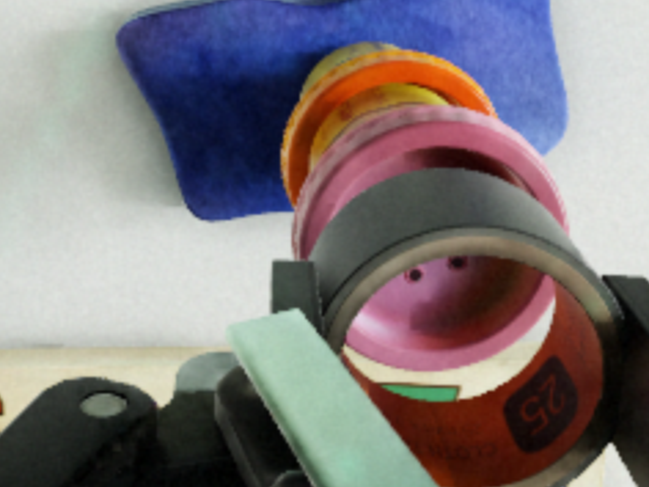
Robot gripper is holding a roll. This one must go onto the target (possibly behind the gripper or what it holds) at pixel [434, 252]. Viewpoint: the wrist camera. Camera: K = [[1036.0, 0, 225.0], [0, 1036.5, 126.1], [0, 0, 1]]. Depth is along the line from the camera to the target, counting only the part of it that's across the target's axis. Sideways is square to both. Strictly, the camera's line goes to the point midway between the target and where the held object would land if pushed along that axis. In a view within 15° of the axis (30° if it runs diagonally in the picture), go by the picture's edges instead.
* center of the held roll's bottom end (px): (440, 299)
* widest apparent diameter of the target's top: 274 px
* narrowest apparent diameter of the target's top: 247 px
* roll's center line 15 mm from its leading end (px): (457, 340)
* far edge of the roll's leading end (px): (492, 413)
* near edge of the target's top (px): (380, 134)
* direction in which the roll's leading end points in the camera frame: [0.03, -0.26, 0.96]
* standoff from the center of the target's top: 17 mm
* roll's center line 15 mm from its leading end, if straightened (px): (459, 341)
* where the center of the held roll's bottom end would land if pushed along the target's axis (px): (422, 258)

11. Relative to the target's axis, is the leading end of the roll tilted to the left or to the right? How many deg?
1° right
